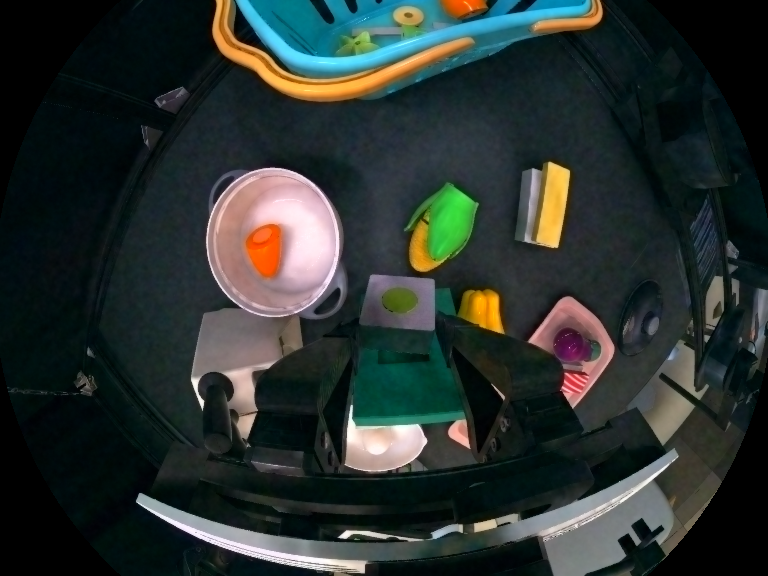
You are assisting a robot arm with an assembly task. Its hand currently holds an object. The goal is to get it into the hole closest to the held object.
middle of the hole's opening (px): (402, 340)
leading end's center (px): (398, 325)
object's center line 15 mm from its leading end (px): (399, 307)
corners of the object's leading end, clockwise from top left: (372, 299), (430, 304), (430, 355), (361, 349)
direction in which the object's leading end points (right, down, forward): [0.02, 0.73, 0.69]
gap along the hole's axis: 35.0 mm
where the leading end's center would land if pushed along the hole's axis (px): (401, 358)
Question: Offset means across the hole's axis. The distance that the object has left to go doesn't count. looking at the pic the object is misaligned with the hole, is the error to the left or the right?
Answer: to the left
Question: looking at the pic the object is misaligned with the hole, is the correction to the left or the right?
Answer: to the right
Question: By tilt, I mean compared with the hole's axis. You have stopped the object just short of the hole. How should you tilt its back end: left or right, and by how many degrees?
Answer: Left, 4.2°
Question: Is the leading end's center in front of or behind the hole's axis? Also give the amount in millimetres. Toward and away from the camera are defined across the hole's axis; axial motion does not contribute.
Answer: 14.8 mm in front
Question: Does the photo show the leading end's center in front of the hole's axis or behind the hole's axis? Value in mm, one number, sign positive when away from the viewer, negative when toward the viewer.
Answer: -14.8
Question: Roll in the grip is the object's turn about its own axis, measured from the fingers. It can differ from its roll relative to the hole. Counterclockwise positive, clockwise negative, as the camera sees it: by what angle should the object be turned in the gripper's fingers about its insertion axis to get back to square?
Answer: 8.8°
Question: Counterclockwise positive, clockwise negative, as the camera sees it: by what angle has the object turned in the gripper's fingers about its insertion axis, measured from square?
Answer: -8.8°
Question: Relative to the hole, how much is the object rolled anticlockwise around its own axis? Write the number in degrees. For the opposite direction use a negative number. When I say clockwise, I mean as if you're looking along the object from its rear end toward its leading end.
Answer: -7.5
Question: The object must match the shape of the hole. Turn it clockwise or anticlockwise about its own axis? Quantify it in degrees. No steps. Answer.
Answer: 7.5° anticlockwise
